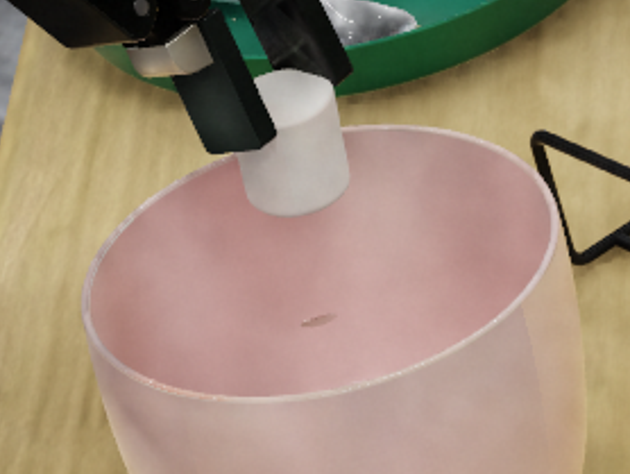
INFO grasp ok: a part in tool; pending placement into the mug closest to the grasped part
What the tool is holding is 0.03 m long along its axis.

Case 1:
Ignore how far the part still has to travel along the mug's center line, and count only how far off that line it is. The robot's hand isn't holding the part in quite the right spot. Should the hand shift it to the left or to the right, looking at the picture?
It should shift it to the right.
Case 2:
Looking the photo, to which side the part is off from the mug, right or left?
Left
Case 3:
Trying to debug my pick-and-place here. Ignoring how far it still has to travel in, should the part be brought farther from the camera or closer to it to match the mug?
Closer
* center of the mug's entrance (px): x=322, y=270
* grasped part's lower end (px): x=299, y=193
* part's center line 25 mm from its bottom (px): x=282, y=110
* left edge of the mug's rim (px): x=91, y=324
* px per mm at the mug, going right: 3.9
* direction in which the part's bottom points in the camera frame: [0.16, 0.83, 0.53]
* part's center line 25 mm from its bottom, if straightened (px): x=279, y=112
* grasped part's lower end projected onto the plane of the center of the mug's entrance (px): x=310, y=240
